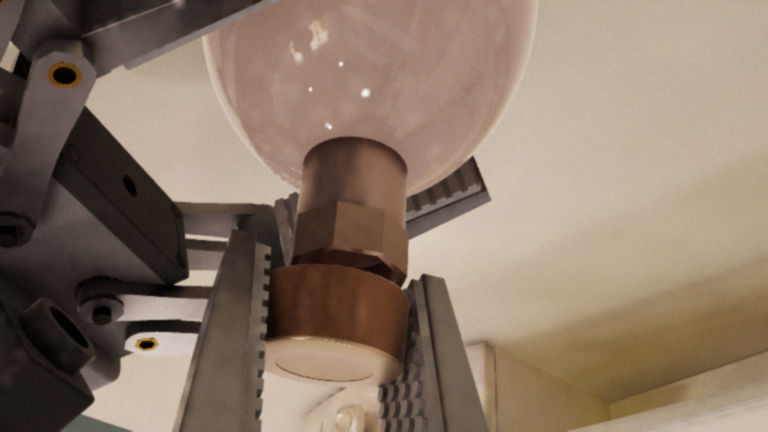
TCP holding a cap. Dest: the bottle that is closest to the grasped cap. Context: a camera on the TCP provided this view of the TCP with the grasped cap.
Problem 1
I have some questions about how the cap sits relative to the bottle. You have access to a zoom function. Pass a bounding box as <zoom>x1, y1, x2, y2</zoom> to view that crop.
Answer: <zoom>230, 190, 460, 420</zoom>
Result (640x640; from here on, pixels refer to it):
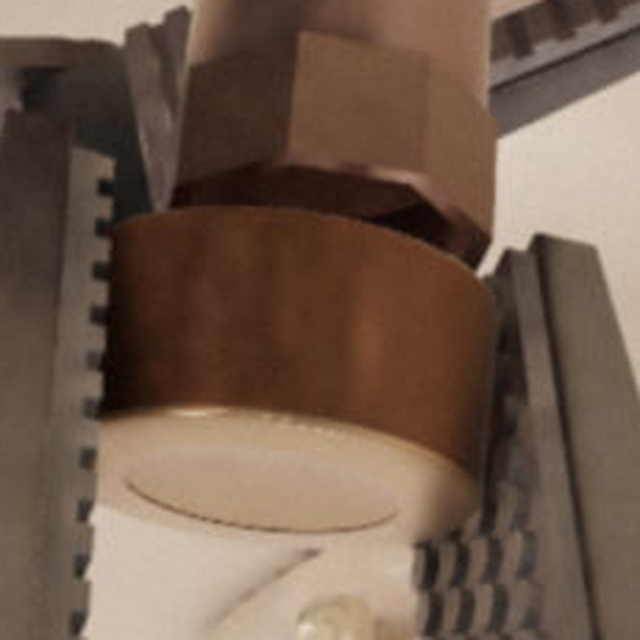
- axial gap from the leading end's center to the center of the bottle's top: 3.4 mm
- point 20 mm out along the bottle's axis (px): [297, 510]
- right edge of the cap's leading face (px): [499, 312]
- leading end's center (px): [288, 287]
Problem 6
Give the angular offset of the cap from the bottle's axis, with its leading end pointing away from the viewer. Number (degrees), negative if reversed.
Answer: -9
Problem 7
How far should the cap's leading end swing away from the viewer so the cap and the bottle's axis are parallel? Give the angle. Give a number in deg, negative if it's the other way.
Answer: 9
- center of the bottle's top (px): [320, 247]
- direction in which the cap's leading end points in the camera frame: [0.10, -0.89, 0.44]
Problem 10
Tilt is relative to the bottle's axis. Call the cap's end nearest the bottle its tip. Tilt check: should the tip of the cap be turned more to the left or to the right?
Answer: left
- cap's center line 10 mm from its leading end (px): [270, 426]
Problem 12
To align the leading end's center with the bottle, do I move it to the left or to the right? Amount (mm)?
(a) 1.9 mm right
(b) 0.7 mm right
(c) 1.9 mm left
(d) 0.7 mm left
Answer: a
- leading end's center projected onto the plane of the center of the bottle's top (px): [292, 245]
